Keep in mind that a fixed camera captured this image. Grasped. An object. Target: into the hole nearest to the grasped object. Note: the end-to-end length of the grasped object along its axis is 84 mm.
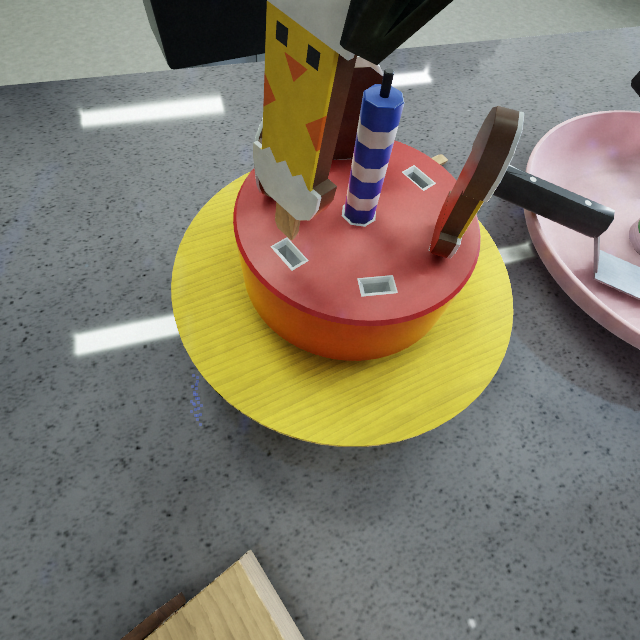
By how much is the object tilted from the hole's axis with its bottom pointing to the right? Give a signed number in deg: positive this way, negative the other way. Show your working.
Bottom at (285, 233)
50 mm back along its center line: (303, 94)
If it were straight, that would be at (282, 90)
The difference has a component of 21.8 px to the right
At about 4.36 px/mm, that's 21.8 / 4.36 = 5.0 mm
Its upper end leans asin(5.0 / 50) = 6° that way, so its bottom points to the left
Final answer: -6
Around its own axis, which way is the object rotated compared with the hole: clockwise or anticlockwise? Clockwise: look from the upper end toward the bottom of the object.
Anticlockwise
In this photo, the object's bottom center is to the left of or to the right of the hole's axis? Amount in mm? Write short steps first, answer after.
Bottom at (285, 233), hole at (289, 253)
Gap along the axis ≈ 15.0 mm
Pushed straight in, it lands at (286, 259)
Its miss has a component of 3.3 px to the left
Scale that way ≈ 2.61 px/mm
Offset = 3.3 / 2.61 = 1.3 mm
Final answer: Left, 1.3 mm
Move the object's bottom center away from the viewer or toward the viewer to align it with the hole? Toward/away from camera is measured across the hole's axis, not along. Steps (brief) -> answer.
Bottom at (285, 233), hole at (289, 253)
Gap along the axis ≈ 15.0 mm
Pushed straight in, it lands at (286, 259)
Its miss has a component of 5.4 px toward the viewer
Scale that way ≈ 2.12 px/mm
Offset = 5.4 / 2.12 = 2.5 mm
Final answer: Away
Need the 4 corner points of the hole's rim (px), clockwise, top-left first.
(274, 247), (286, 240), (304, 260), (292, 267)
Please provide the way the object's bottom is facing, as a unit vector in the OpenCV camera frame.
[-0.17, 0.44, 0.88]
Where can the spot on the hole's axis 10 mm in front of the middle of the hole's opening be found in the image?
(289, 236)
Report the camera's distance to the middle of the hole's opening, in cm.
14.8 cm
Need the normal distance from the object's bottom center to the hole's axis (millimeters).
2.8 mm
